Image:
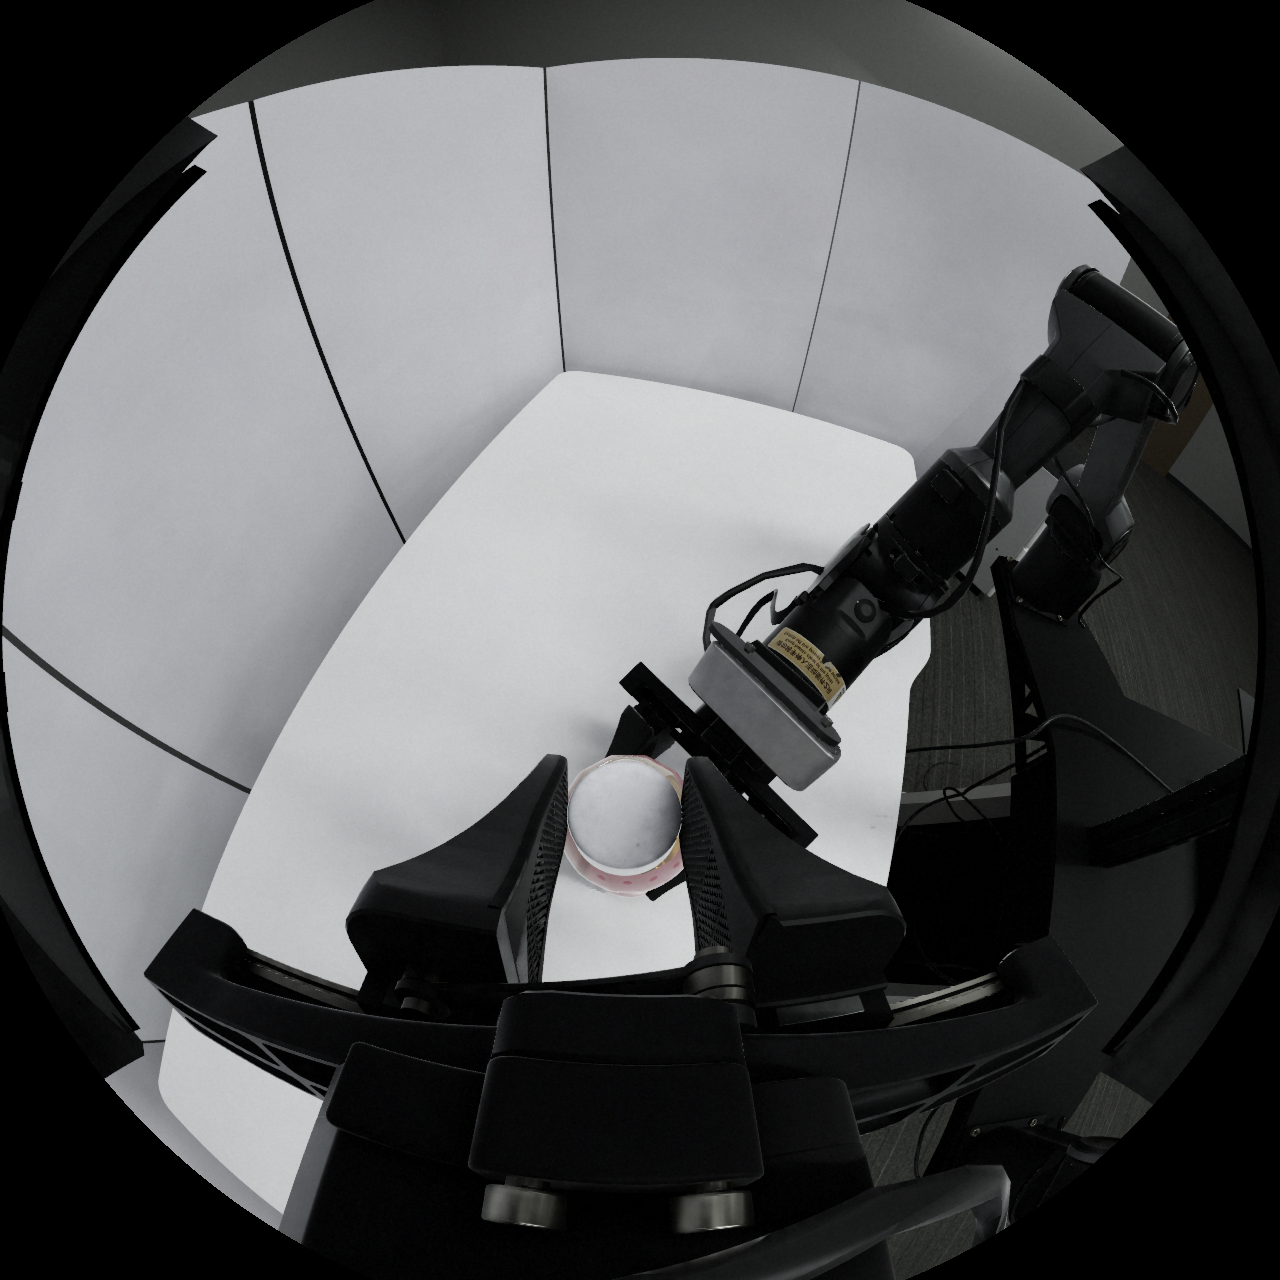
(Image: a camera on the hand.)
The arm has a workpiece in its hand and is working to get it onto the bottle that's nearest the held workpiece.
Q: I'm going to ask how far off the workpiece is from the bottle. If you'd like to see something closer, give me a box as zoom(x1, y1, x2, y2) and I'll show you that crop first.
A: zoom(530, 740, 770, 980)
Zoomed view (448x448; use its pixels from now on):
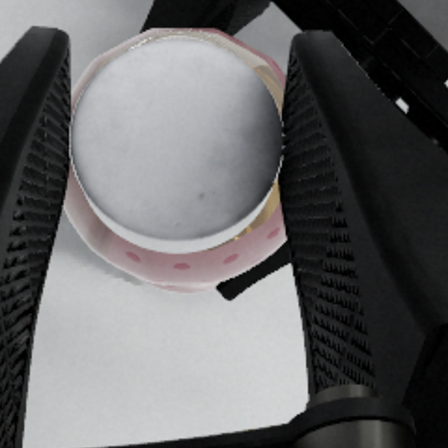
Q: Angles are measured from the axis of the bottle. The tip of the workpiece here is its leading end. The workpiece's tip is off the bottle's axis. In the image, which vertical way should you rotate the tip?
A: Up
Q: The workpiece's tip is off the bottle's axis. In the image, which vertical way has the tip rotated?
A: Down
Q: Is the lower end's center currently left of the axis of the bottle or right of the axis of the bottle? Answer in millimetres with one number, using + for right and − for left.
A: 0
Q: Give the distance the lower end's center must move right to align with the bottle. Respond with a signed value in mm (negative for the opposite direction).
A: 0
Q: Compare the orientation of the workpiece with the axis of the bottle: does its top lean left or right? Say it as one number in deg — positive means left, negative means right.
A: -1
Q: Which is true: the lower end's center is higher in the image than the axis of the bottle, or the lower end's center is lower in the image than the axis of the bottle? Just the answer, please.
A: Lower
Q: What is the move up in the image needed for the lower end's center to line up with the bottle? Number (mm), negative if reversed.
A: 15
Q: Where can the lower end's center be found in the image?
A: (177, 157)
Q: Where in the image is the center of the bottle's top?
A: (178, 95)
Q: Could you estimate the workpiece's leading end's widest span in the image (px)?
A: 199 px
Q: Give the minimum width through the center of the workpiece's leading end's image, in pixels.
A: 187 px
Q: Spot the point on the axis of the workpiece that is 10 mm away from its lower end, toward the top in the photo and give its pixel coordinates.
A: (176, 139)
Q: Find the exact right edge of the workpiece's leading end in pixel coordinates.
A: (276, 156)
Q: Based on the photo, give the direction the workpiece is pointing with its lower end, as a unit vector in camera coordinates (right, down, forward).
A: [-0.02, 0.60, 0.80]
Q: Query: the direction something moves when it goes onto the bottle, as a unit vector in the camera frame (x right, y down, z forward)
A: [-0.01, 0.53, 0.85]
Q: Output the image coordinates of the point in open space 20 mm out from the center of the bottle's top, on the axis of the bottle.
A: (176, 66)
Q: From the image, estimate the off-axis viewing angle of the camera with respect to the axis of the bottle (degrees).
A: 14°
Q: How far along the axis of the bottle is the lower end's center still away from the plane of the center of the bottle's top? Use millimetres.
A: Unclear when looking along the axis: probably 13 to 30 mm. A side view would help.
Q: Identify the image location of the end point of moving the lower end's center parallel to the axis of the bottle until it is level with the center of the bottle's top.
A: (179, 176)
